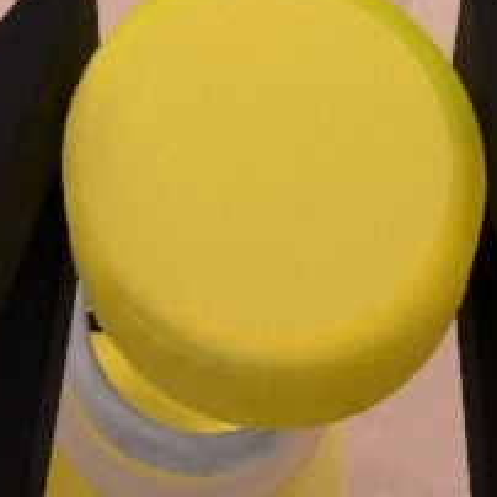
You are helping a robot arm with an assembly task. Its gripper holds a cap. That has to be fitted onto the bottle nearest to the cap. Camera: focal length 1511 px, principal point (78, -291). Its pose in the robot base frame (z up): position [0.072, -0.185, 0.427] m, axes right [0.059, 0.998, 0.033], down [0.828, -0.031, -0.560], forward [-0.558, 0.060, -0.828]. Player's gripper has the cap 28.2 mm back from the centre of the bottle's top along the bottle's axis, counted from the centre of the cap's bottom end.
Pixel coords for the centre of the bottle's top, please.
(198, 307)
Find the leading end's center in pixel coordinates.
(267, 218)
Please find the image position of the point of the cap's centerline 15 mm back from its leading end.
(270, 160)
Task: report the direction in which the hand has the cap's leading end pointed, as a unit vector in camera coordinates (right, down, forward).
[0.09, 0.56, 0.83]
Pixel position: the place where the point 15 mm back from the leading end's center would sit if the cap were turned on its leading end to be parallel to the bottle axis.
(296, 159)
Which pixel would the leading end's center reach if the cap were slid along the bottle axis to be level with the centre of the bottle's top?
(227, 302)
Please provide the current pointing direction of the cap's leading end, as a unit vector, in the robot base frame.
[0.00, 0.12, -0.99]
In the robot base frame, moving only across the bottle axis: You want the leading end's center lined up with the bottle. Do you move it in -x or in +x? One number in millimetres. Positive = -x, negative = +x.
0
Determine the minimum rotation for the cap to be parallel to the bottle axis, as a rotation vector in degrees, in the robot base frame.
[-7, 0, 0]
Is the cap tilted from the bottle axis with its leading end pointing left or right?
right
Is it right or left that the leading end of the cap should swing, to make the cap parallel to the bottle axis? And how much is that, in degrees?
left, 7°
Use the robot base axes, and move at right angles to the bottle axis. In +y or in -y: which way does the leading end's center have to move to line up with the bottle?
-y
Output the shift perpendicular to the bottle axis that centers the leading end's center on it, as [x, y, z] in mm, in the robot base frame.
[0.3, -2.7, 0.0]
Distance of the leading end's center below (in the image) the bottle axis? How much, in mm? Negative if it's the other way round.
0
